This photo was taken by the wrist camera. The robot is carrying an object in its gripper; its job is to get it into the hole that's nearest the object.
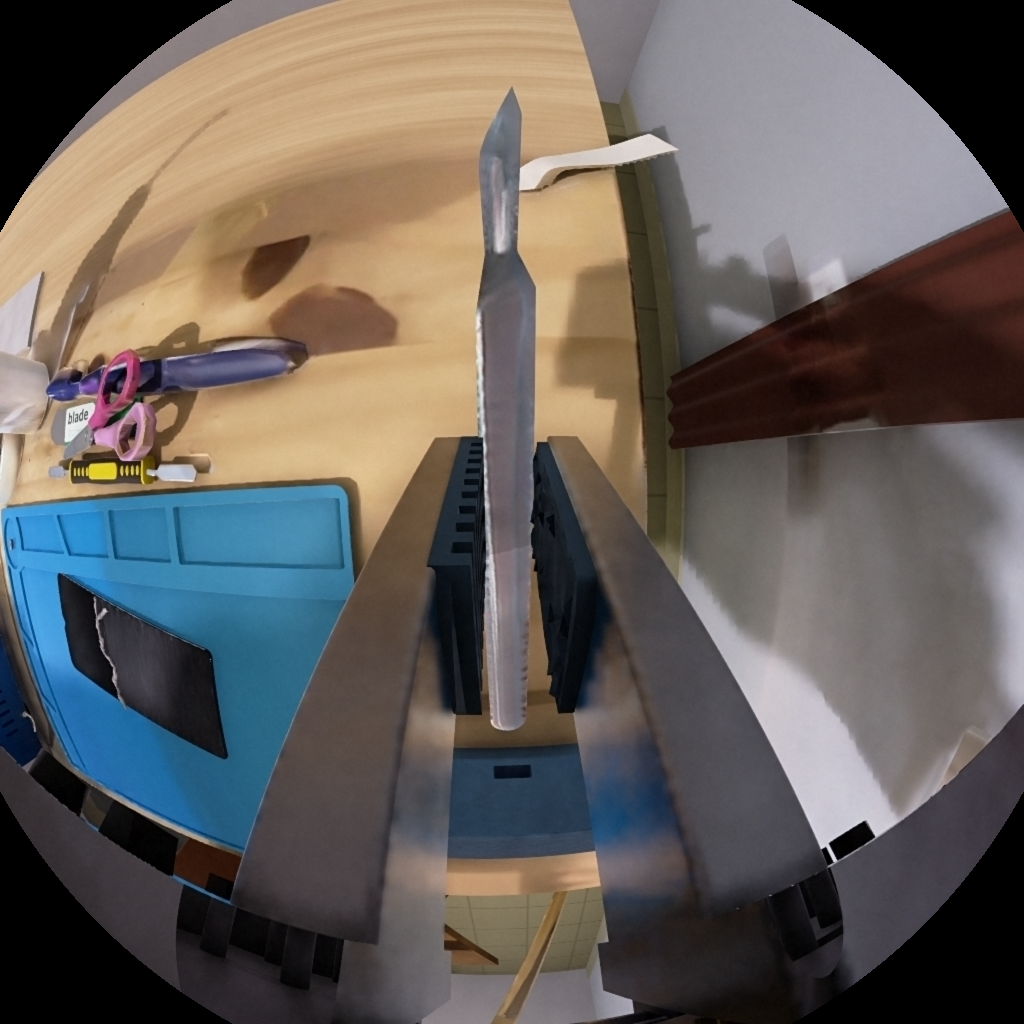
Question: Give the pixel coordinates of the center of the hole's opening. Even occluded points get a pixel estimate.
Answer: (512, 771)
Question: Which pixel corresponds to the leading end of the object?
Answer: (507, 728)
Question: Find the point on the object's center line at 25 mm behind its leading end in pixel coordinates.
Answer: (506, 670)
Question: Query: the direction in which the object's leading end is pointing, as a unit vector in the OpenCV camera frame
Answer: [0.00, 0.92, 0.39]
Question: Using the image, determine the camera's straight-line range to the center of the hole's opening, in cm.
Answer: 15.0 cm
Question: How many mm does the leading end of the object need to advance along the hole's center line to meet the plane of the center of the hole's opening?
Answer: 32.0 mm
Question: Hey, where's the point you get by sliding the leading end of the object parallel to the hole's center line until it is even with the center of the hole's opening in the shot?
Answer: (508, 775)
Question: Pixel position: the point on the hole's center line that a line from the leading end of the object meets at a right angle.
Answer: (512, 723)
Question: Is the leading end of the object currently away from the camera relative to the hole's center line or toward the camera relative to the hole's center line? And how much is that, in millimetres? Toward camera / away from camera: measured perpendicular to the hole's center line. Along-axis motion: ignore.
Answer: 1.7 mm toward
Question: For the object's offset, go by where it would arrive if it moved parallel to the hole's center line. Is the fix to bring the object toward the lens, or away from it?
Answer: Away from the lens, 1.7 mm.
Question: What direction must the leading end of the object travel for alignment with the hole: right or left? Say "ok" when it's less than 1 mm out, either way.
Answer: right
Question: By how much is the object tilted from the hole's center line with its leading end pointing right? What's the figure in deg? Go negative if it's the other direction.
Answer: 0
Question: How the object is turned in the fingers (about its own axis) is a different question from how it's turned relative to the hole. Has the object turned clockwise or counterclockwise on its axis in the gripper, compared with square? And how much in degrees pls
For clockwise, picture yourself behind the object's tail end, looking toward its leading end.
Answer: 0°
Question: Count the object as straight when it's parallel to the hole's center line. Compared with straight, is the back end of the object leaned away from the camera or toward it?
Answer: Away from the camera
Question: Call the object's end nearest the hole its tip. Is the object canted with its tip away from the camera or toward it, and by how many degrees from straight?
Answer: Tip toward the camera, 3°
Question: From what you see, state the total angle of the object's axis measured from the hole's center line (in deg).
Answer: 3
